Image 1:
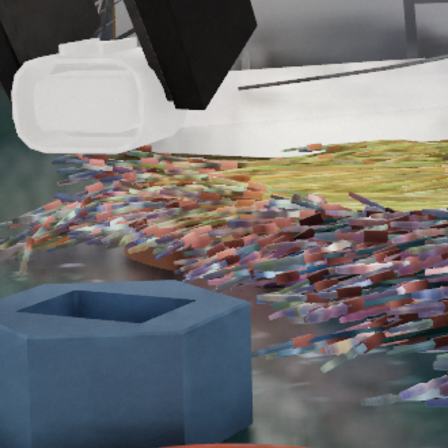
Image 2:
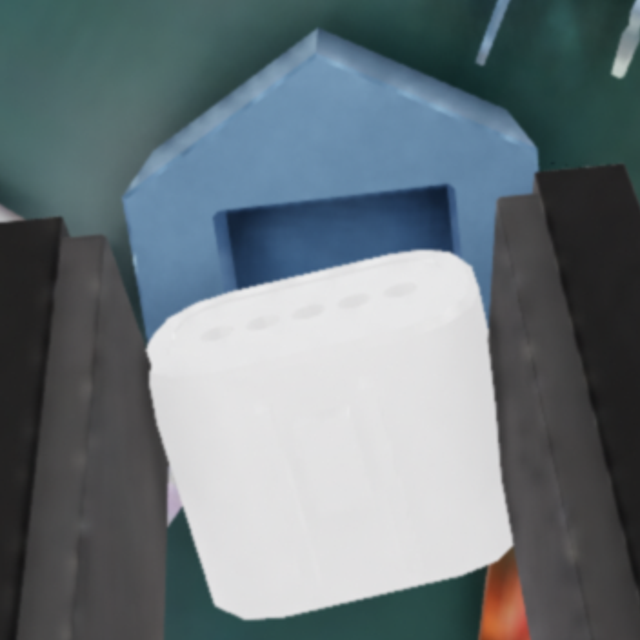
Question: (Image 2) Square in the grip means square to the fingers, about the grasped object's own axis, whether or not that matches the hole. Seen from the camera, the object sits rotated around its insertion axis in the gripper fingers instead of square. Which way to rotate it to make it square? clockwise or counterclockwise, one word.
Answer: clockwise
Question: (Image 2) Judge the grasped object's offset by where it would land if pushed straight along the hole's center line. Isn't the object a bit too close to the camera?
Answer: Yes
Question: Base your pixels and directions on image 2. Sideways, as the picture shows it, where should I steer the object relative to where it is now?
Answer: Further right
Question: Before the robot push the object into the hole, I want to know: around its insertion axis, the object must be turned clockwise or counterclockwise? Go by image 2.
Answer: Clockwise
